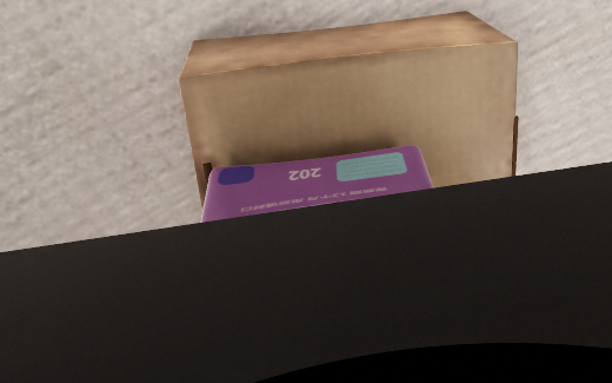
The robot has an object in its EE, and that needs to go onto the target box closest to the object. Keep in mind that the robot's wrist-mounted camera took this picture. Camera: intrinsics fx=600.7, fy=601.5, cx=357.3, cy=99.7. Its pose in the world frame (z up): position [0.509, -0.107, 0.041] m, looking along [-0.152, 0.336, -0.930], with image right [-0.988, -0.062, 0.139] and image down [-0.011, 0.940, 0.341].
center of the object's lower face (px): [327, 225]
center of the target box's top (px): [363, 178]
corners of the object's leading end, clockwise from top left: [210, 166], [416, 135], [430, 277], [247, 305]
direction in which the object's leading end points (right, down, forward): [-0.08, -0.42, 0.91]

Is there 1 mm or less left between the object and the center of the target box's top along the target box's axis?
no
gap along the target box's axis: 8 mm
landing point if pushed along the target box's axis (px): [325, 213]

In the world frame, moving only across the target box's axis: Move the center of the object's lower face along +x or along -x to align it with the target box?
-x

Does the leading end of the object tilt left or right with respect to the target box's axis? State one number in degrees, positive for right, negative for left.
4

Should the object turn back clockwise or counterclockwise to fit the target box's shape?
clockwise

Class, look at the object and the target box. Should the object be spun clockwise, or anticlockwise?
clockwise

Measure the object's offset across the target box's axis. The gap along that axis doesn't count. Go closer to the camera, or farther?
Closer.

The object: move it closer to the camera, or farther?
Closer

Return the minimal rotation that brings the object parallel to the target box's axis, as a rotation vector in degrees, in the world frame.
[5, -3, 0]

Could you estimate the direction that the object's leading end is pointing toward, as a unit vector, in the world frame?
[-0.06, -0.08, -0.99]

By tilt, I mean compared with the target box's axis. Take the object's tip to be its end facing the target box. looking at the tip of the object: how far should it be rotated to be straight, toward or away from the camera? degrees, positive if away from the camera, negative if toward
+4°

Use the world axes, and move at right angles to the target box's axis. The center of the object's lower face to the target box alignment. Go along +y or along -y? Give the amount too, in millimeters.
-y, 14 mm

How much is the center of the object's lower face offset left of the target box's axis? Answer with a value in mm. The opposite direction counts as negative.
16
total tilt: 6°
